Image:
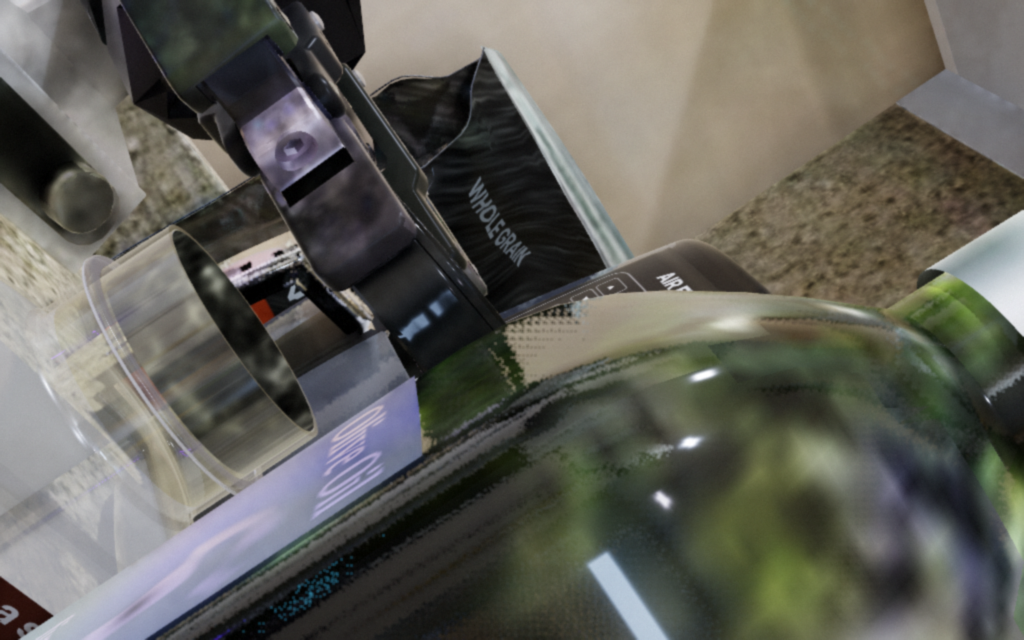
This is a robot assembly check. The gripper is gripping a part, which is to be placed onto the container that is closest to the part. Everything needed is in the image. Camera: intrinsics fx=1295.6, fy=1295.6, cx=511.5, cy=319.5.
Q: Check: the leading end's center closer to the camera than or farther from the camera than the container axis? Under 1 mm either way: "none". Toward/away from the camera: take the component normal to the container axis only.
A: Farther

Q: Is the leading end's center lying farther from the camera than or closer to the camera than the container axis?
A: Farther

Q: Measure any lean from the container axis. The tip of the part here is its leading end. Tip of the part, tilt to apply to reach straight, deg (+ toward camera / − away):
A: -2.3°

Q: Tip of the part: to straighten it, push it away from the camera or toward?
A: Away

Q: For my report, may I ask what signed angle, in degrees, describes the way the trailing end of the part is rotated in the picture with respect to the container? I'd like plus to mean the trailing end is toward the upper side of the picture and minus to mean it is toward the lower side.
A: +6.8°

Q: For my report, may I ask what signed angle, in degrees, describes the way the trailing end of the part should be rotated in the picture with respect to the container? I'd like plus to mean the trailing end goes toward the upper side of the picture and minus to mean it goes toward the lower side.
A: -6.8°
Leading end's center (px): [382, 318]
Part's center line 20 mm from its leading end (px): [450, 261]
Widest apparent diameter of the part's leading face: 247 px
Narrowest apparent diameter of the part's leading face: 7 px
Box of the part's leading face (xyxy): [301, 224, 463, 411]
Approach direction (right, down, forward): [-0.83, 0.55, -0.02]
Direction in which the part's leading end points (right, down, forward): [-0.76, 0.65, -0.05]

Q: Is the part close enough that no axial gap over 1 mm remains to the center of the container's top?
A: No
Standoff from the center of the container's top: 22 mm
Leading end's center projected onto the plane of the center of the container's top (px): [301, 373]
